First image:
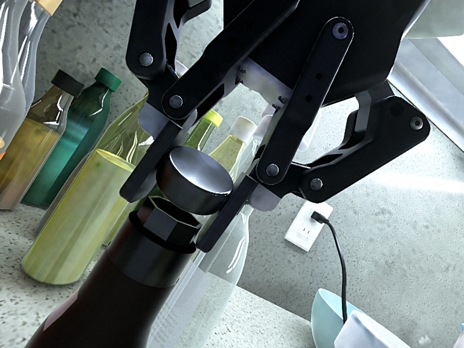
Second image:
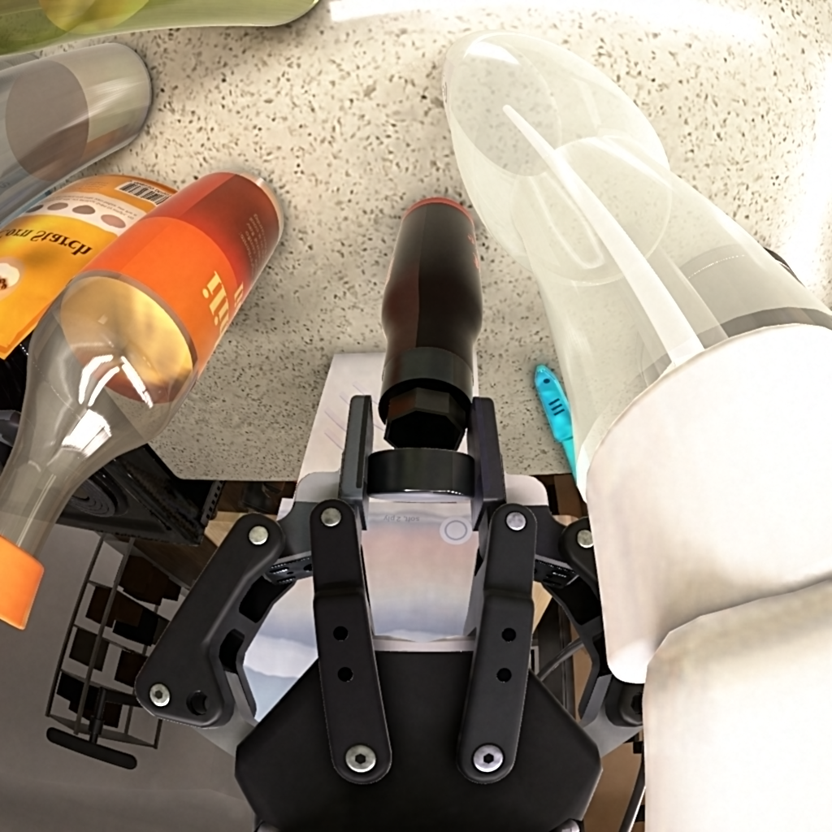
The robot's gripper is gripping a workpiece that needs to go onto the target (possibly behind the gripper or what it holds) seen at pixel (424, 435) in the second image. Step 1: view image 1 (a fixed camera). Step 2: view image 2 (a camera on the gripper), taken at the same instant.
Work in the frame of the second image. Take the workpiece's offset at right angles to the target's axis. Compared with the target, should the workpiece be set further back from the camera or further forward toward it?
Further back
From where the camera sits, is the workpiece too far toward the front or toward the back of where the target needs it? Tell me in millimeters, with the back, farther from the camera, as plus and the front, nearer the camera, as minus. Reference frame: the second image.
-2.8 mm
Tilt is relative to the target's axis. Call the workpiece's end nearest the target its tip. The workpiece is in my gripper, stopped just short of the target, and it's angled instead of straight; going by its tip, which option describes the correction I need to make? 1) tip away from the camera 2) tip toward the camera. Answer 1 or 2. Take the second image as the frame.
1
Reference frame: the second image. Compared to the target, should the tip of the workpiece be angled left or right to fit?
Right.
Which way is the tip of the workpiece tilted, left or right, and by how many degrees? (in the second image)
Left, 3 degrees
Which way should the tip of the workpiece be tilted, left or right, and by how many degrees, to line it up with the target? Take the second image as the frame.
Right, 3 degrees
